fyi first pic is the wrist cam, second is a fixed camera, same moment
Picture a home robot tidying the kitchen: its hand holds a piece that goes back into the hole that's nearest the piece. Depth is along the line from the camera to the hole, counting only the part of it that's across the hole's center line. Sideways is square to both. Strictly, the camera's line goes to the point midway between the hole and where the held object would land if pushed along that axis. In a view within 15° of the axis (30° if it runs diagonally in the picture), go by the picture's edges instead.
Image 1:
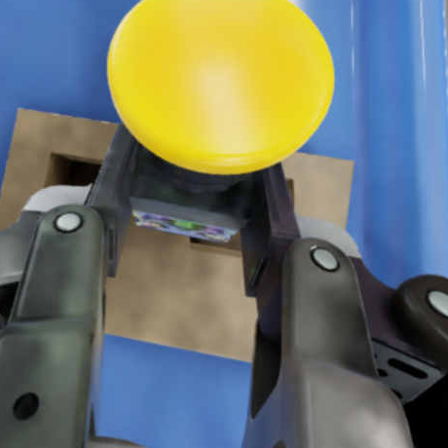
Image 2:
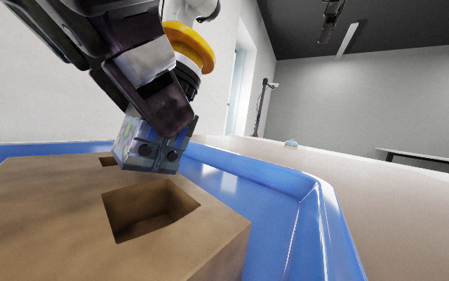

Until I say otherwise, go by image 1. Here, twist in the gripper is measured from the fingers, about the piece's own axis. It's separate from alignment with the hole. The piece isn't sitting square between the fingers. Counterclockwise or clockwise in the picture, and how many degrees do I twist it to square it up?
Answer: Counterclockwise, 3°
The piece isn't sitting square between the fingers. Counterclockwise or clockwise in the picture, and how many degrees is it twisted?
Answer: Clockwise, 3°
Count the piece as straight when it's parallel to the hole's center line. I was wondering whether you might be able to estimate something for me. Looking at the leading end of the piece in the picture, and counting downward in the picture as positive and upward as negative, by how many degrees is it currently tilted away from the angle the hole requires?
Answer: +16°
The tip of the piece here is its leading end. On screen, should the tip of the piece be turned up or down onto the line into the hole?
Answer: up
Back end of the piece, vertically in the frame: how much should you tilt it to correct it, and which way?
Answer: 16°, down
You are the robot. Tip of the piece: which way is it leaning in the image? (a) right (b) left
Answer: b
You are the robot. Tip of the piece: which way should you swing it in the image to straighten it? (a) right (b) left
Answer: a
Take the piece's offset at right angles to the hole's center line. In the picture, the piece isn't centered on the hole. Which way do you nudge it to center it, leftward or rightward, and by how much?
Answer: Rightward, 21 mm
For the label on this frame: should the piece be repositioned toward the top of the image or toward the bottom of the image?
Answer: Bottom
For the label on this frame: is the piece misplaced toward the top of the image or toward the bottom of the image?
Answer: Top
